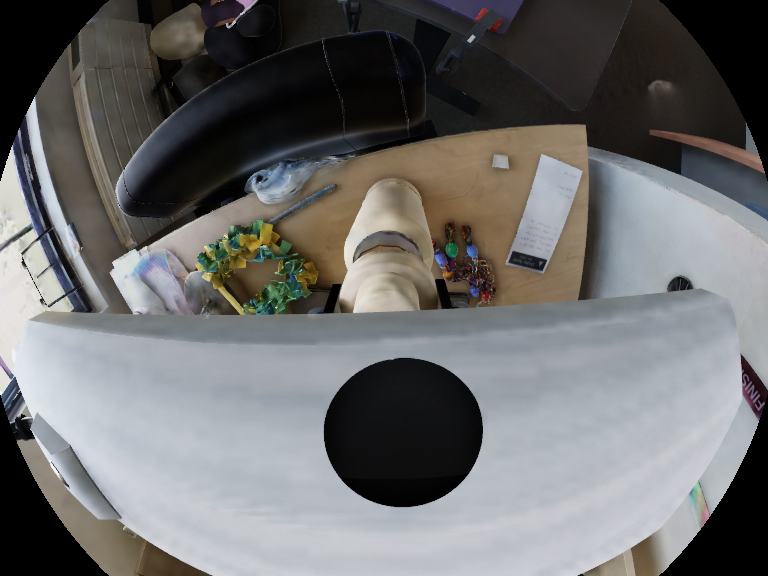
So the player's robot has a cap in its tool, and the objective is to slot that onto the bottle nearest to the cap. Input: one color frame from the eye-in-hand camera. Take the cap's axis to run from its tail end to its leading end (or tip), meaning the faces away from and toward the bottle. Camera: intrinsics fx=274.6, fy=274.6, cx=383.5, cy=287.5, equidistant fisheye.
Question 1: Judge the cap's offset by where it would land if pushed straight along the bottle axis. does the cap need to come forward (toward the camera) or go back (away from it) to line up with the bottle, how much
back, 7.1 mm
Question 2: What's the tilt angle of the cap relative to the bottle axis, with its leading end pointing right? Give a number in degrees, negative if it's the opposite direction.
-1
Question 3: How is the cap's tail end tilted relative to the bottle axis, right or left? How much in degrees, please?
1° right
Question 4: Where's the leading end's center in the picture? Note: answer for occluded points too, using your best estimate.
(389, 290)
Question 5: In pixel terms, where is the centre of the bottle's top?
(386, 277)
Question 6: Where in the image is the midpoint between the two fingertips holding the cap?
(389, 287)
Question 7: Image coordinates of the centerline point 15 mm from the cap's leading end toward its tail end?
(388, 301)
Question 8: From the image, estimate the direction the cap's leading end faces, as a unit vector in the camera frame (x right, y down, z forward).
[0.04, -0.54, 0.84]
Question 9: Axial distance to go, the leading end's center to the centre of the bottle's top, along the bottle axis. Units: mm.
30.0 mm
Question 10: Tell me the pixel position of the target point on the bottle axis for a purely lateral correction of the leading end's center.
(384, 297)
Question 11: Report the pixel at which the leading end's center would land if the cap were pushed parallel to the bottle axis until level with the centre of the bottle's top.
(390, 270)
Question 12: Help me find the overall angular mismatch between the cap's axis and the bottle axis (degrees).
1
